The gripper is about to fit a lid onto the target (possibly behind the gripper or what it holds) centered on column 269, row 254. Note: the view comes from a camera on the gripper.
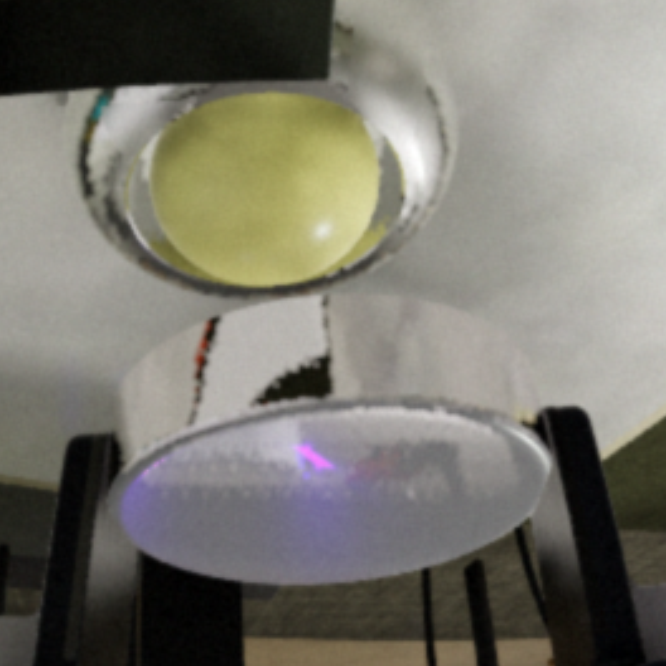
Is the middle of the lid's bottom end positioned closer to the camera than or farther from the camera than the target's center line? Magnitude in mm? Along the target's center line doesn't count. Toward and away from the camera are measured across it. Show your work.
Leading end at [325, 425], target at [269, 254]
Gap along the axis ≈ 32.2 mm
Pushed straight on, it lands at [308, 260]
Its miss has a component of 9.0 px farther from the camera
Scale that way ≈ 3.79 px/mm
Offset = 9.0 / 3.79 = 2.4 mm
Final answer: Farther, 2.4 mm

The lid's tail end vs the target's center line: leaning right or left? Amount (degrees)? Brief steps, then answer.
Leading end at [325, 425]
10 mm back along its center line: [330, 485]
If it were straight, that would be at [331, 485]
The difference has a component of 0.8 px left
At about 6.95 px/mm, that's 0.8 / 6.95 = 0.1 mm
Its tail end leans asin(0.1 / 10) = 1° that way, so its leading end points right
Final answer: Left, 1°

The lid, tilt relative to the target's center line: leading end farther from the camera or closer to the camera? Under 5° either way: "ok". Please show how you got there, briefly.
If it were straight, the lid would be seen about 61° from end-on
It's seen about 61° from end-on
Its tail end leans 61 - 61 = 0°
Final answer: ok

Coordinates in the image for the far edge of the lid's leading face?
[328, 508]

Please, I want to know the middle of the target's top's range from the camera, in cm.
14.0 cm

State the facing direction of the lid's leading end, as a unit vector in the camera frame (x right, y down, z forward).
[-0.03, -0.82, 0.57]

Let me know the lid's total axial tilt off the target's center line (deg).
1°
